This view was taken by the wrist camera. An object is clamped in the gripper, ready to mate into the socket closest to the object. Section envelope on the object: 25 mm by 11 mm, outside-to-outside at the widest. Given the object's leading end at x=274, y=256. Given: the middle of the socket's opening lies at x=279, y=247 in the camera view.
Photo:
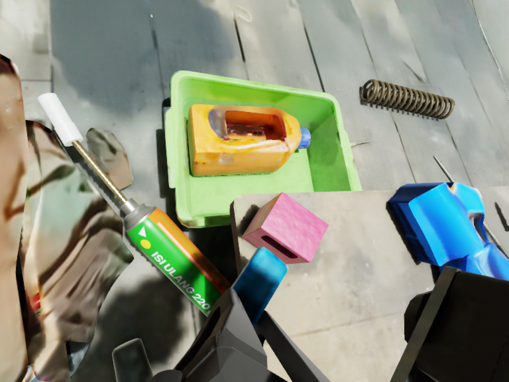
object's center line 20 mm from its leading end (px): x=258, y=281
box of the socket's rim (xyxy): [259, 234, 299, 258]
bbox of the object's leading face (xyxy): [258, 244, 290, 266]
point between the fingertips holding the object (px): x=242, y=306
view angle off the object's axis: 75 degrees
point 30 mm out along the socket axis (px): x=259, y=282
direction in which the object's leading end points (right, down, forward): [0.56, -0.73, 0.40]
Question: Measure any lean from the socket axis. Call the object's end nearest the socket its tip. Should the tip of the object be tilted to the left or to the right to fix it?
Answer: The tip should be tilted to the left.
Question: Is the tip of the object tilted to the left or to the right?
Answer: The tip is tilted to the right.
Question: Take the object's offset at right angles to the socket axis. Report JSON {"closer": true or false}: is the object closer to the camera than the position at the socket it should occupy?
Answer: {"closer": true}
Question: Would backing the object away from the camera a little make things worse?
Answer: No
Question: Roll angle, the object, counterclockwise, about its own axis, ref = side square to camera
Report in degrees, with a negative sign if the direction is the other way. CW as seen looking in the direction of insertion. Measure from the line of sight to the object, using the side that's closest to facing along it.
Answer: -16
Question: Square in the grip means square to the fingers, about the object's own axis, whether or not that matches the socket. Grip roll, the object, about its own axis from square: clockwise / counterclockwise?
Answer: counterclockwise
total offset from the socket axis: 14.1 mm
